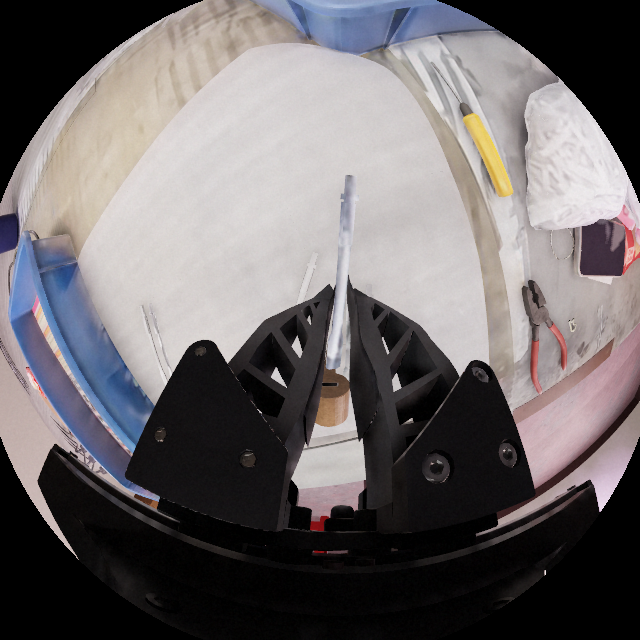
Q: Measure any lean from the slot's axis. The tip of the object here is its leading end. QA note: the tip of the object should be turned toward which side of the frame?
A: Right
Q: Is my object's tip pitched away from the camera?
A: Yes.
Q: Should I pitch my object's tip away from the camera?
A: No.
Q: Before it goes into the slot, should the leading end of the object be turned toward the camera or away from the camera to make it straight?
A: toward
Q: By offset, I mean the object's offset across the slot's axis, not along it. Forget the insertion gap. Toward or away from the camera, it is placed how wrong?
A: Too much toward the camera
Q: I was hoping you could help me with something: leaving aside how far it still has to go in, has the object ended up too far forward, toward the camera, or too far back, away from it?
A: forward
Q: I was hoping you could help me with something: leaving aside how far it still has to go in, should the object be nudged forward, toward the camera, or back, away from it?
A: back
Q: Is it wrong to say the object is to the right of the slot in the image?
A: No
